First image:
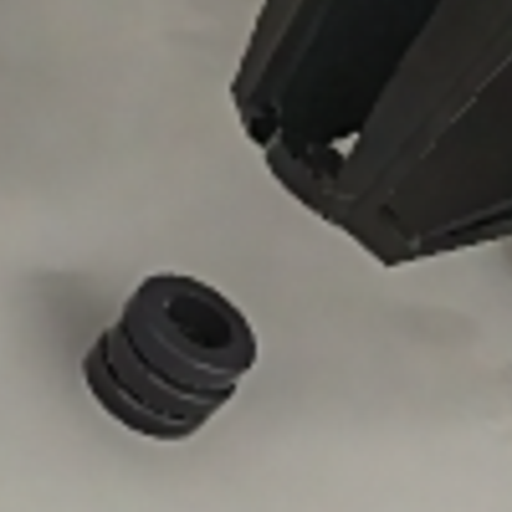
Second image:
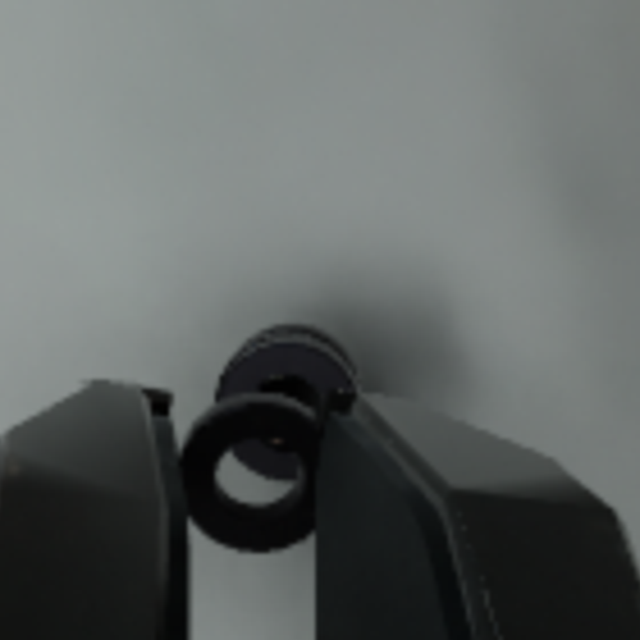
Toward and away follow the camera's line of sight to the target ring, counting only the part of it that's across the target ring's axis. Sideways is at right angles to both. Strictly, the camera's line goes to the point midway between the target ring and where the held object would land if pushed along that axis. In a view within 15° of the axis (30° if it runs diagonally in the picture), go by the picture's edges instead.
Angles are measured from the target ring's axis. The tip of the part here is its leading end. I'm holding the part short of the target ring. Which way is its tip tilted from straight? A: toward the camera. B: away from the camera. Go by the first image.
A

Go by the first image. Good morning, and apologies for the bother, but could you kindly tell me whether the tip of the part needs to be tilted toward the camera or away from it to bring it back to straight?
Away

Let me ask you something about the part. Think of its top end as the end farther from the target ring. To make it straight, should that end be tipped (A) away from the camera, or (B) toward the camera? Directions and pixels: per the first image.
B
